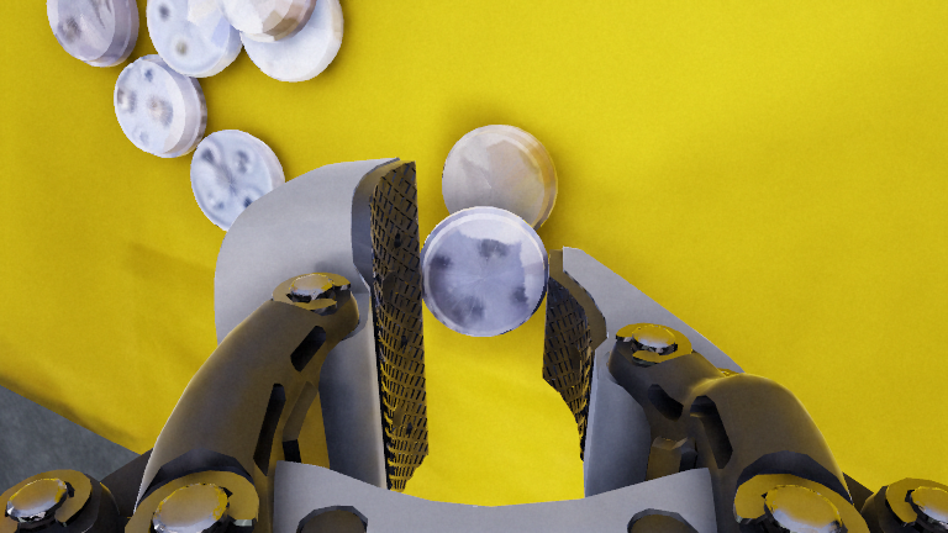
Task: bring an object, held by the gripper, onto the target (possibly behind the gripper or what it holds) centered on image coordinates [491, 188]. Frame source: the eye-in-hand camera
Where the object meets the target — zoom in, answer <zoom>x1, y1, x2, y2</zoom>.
<zoom>260, 0, 700, 440</zoom>
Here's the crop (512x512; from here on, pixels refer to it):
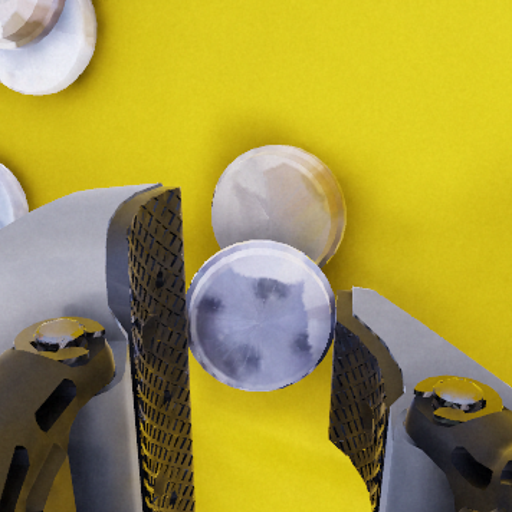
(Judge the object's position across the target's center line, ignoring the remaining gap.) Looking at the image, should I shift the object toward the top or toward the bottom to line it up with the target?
Shift it toward the top of the image.
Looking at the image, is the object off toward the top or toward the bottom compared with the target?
It's off toward the bottom of the image.
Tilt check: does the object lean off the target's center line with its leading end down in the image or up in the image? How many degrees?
3° down
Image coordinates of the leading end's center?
[259, 314]
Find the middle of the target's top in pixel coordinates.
[269, 218]
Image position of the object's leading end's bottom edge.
[259, 386]
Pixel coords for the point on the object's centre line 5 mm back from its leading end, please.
[260, 321]
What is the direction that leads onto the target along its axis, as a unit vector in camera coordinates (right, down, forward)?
[0.35, -0.26, 0.90]
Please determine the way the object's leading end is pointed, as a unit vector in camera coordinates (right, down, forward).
[-0.02, -0.23, 0.97]
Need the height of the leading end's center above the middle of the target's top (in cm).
1.3
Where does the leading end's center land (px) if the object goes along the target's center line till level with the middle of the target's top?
[283, 295]
